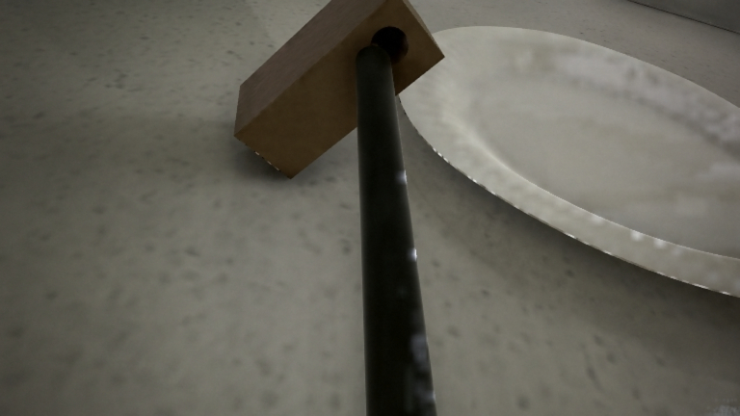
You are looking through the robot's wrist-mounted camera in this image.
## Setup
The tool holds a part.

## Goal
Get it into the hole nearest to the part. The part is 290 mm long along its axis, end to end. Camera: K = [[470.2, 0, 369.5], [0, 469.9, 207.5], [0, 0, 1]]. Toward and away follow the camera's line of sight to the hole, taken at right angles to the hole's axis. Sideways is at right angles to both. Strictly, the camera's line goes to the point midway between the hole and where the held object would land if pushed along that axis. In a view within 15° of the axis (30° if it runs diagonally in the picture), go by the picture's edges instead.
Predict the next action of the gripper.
Tilt the part's tail end 7.7° right, pivoting on its leading end. Shift the part 6 mm right and 1 mm toward the camera. Then push it straight in.
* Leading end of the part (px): (372, 61)
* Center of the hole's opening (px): (389, 46)
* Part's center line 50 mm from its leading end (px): (380, 185)
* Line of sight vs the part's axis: 28.9°
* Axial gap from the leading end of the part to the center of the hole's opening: 3 mm
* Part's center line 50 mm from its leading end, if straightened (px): (409, 169)
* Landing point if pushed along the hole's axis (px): (371, 57)
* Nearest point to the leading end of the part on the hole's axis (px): (391, 50)
